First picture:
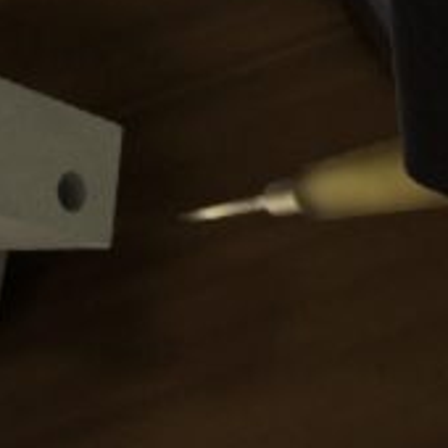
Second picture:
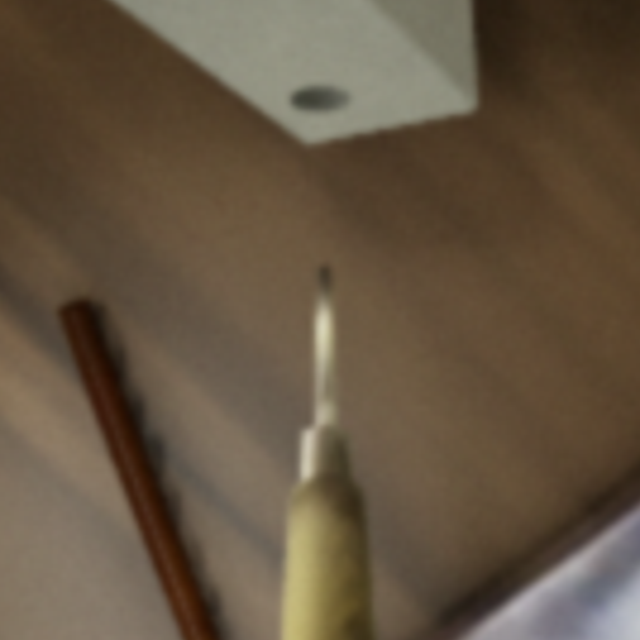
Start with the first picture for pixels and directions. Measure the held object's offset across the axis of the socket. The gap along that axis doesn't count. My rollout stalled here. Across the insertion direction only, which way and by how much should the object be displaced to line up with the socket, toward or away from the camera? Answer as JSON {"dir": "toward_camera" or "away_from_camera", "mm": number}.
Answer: {"dir": "toward_camera", "mm": 5.3}
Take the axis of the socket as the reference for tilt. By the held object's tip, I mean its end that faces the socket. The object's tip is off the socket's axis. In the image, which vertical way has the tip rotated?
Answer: Down
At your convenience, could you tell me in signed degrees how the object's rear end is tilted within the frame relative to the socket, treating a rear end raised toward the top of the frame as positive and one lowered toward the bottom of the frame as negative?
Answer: +7°
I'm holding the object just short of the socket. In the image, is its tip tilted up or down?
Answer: Down
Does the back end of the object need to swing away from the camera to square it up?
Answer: Yes
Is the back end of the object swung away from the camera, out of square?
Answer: No
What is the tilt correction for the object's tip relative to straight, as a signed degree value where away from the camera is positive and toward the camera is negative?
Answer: -9°
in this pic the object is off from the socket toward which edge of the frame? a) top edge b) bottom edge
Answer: b
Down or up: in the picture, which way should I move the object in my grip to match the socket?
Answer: up
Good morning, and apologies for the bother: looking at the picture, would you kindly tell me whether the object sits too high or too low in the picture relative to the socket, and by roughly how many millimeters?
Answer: Too low, by 4.3 mm
